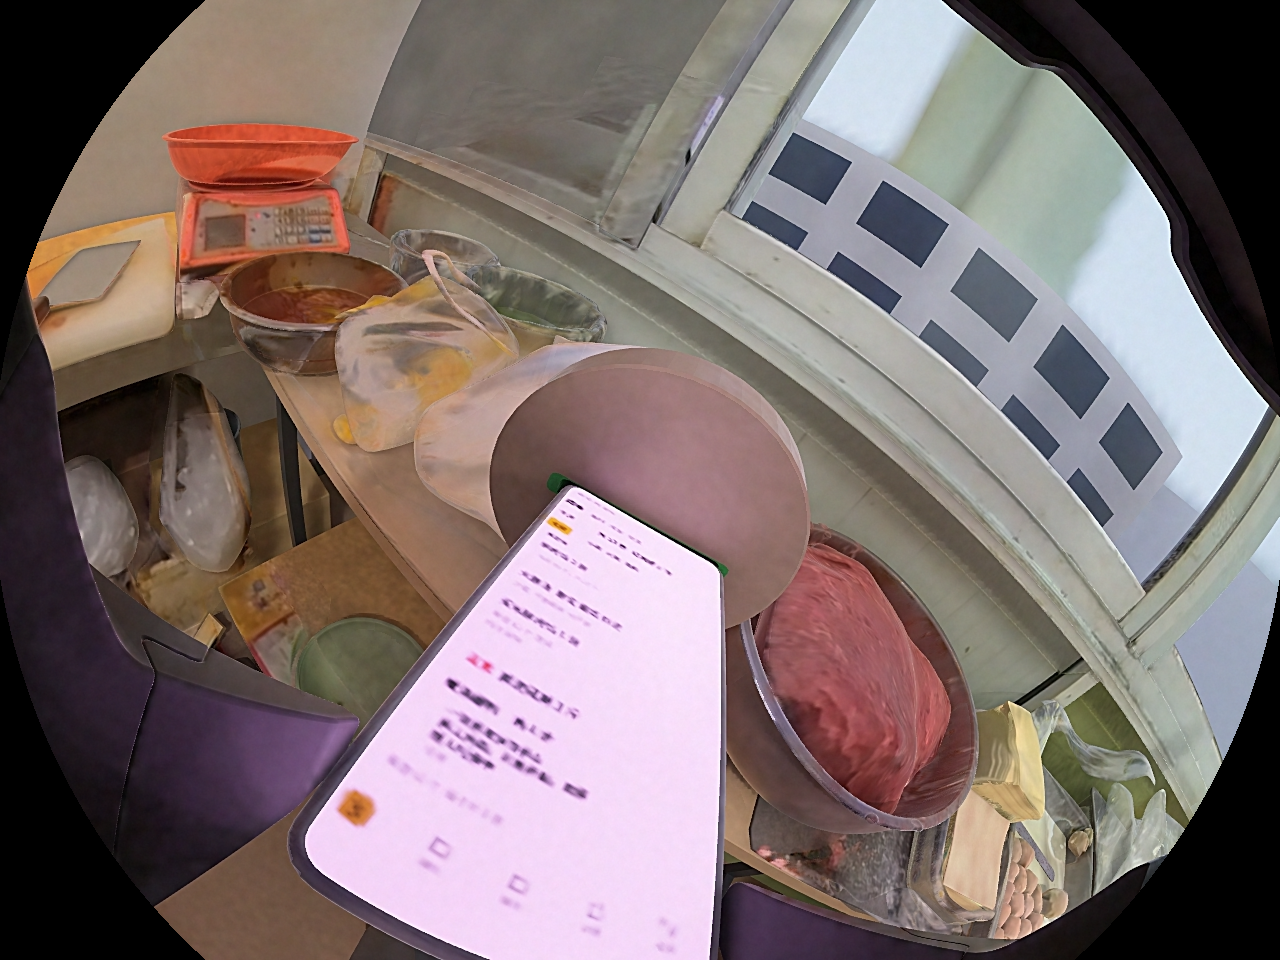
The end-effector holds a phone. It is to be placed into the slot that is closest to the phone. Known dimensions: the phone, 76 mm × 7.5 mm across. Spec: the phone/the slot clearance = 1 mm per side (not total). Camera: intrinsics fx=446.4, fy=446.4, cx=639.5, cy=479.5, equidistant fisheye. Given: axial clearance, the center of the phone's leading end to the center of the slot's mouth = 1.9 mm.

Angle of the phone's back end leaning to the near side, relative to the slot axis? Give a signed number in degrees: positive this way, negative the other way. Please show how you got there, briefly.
Leading end at x=644, y=531
50 mm back along its center line: x=623, y=597
If it were straight, that would be at x=611, y=619
The difference has a component of 21.9 px to the near side
At about 1.91 px/mm, that's 21.9 / 1.91 = 11.5 mm
Its back end leans asin(11.5 / 50) = 13° that way, so its leading end points to the far side
Answer: 13

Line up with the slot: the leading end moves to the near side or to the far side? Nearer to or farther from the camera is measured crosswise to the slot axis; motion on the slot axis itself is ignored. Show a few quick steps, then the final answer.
Leading end at x=644, y=531, slot at x=638, y=529
Gap along the axis ≈ 1.9 mm
Pushed straight in, it lands at x=645, y=528
Its miss has a component of 3.2 px to the near side
Scale that way ≈ 1.81 px/mm
Offset = 3.2 / 1.81 = 1.8 mm
Answer: far side

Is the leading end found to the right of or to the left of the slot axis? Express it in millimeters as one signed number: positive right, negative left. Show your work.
Leading end at x=644, y=531, slot at x=638, y=529
Gap along the axis ≈ 1.9 mm
Pushed straight in, it lands at x=645, y=528
Its miss has a component of 6.2 px right
Scale that way ≈ 2.35 px/mm
Offset = 6.2 / 2.35 = 2.6 mm
Answer: 2.6
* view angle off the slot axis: 40°
